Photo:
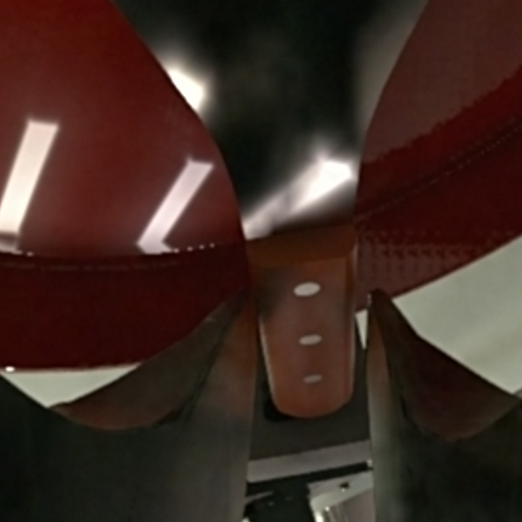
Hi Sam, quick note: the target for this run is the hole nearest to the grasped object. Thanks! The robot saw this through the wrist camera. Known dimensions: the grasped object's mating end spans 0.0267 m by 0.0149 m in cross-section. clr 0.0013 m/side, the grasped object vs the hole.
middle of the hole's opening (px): [299, 395]
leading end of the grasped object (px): [312, 396]
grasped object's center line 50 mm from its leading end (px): [308, 345]
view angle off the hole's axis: 16.8°
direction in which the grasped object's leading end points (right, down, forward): [0.00, 0.49, 0.87]
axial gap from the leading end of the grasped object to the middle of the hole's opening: 8.8 mm
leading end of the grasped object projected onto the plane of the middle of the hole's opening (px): [312, 403]
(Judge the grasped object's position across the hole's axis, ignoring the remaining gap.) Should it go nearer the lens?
No
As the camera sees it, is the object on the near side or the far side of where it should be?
the near side
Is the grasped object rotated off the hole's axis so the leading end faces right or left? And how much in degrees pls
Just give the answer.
right, 0.6°
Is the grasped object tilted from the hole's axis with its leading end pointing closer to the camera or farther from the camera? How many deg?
closer, 0.1°
